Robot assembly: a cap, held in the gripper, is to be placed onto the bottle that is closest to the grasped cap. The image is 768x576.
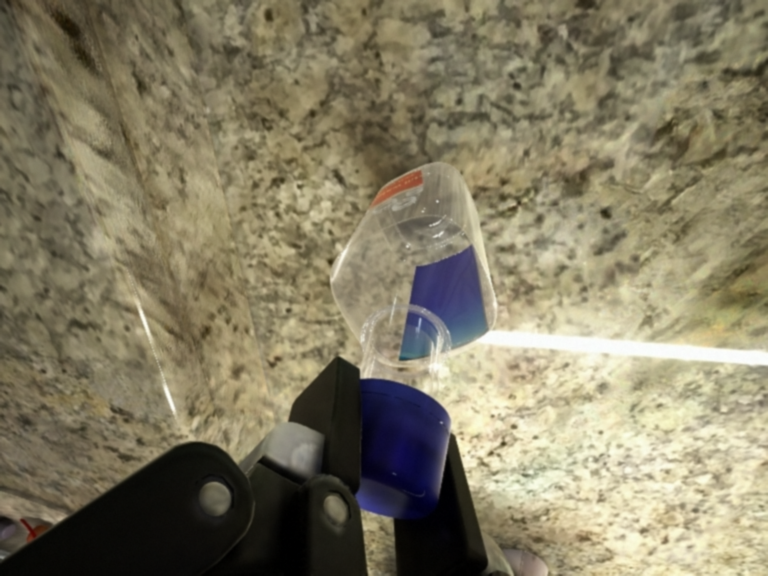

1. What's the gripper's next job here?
Swing the cap's tail end 5 deg right and 17 deg towards the camera, pivoting on its leading end. Move the cap 3.8 mm away from the camera. Then slide it straight on.
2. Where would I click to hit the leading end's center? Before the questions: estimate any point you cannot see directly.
(393, 411)
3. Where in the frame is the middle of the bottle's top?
(397, 383)
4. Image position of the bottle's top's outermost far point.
(392, 412)
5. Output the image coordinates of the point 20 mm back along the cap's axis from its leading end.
(372, 488)
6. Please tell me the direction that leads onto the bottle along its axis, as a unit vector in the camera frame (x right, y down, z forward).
[0.15, -0.47, 0.87]
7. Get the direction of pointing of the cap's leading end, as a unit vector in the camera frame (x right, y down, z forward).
[0.27, -0.69, 0.68]
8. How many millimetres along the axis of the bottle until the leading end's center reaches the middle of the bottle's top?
14.7 mm
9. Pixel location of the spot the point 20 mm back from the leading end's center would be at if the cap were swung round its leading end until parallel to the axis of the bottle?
(382, 478)
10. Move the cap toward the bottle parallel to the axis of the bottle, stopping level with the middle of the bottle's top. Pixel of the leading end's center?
(400, 374)
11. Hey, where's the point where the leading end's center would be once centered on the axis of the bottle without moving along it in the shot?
(391, 420)
